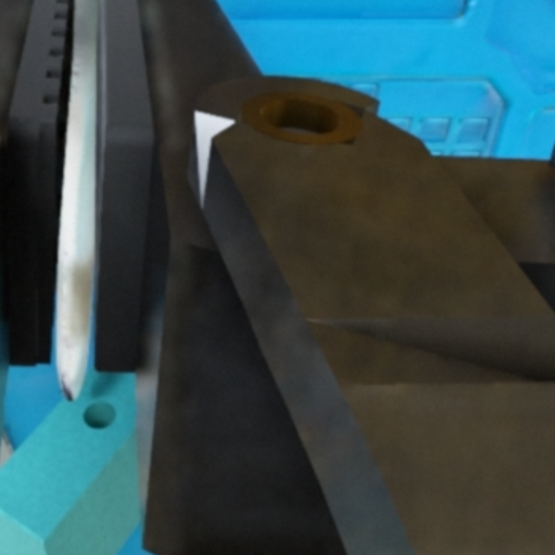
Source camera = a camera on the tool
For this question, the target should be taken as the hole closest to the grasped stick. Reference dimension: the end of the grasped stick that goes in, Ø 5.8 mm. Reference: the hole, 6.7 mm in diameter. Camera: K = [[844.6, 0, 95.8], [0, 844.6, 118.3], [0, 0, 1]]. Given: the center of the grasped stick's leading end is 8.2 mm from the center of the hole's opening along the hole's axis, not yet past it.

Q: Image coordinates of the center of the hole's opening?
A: (99,415)
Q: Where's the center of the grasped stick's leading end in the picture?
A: (70,397)
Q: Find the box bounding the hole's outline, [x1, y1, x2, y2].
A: [83, 401, 115, 429]
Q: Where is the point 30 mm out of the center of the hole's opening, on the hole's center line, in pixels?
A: (79,307)
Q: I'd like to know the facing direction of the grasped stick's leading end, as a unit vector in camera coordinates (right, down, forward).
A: [-0.04, 0.82, 0.57]
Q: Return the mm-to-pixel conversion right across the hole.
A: 5.0
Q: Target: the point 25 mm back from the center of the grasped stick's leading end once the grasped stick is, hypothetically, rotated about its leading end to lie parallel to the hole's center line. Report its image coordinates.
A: (51,304)
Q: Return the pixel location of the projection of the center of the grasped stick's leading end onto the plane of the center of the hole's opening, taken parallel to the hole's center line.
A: (76,425)
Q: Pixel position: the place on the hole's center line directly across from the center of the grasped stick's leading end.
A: (94,387)
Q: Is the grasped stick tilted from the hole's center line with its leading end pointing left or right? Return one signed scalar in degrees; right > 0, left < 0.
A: -9
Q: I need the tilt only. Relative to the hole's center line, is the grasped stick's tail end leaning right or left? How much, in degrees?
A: 9° right
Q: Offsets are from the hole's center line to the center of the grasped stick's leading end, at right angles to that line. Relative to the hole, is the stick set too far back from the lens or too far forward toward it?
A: Too far forward toward the lens, 1.1 mm.
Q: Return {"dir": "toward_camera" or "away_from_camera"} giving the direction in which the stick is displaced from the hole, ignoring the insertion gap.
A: {"dir": "toward_camera"}
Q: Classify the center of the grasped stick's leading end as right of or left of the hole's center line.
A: Left
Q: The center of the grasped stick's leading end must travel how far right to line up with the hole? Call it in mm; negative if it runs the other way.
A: 5.0
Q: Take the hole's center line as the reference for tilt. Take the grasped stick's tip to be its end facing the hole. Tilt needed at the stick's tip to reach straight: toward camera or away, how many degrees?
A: Toward, 4°
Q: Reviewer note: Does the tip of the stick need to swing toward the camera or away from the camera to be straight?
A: The tip needs to swing 4° toward the camera.
